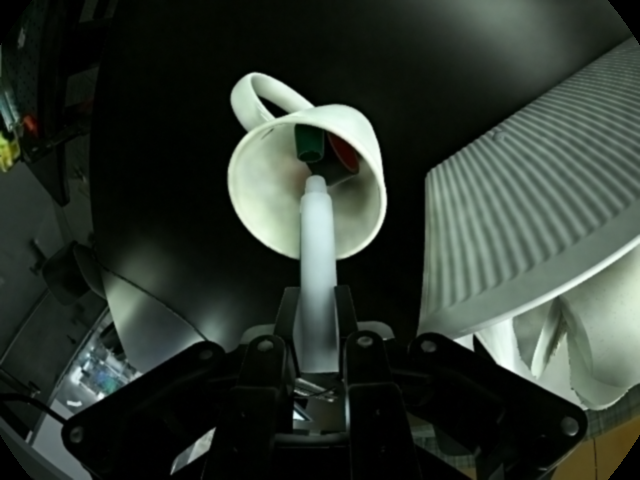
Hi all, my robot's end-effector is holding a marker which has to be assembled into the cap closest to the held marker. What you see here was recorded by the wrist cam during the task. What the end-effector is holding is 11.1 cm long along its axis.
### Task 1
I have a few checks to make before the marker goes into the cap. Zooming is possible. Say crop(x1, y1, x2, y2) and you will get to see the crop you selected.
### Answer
crop(230, 140, 360, 270)
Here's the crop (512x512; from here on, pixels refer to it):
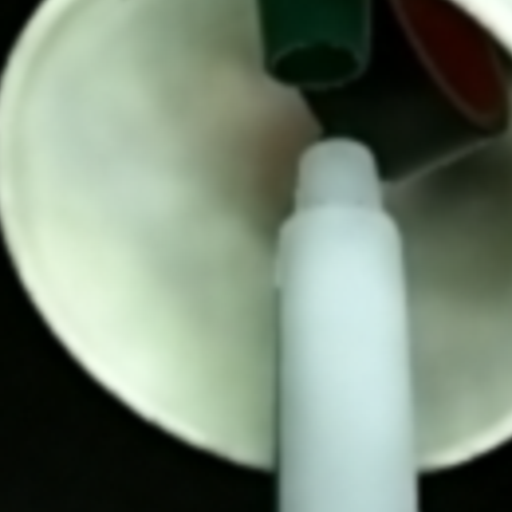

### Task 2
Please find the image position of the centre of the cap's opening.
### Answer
(316, 65)

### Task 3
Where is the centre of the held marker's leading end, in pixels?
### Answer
(336, 126)

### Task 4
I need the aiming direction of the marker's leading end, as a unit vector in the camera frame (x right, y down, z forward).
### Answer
[-0.03, -0.90, 0.44]

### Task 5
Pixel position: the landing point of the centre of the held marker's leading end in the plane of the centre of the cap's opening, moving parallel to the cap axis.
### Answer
(335, 75)

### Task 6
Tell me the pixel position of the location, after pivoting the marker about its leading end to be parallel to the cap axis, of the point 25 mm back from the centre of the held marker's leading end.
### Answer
(341, 280)

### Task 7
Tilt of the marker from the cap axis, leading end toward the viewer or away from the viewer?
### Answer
Away

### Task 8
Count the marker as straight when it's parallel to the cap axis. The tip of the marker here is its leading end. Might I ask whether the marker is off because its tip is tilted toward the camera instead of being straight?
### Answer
No

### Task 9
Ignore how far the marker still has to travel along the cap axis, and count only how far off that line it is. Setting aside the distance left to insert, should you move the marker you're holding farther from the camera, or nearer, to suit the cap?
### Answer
Nearer

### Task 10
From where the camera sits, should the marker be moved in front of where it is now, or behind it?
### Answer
in front
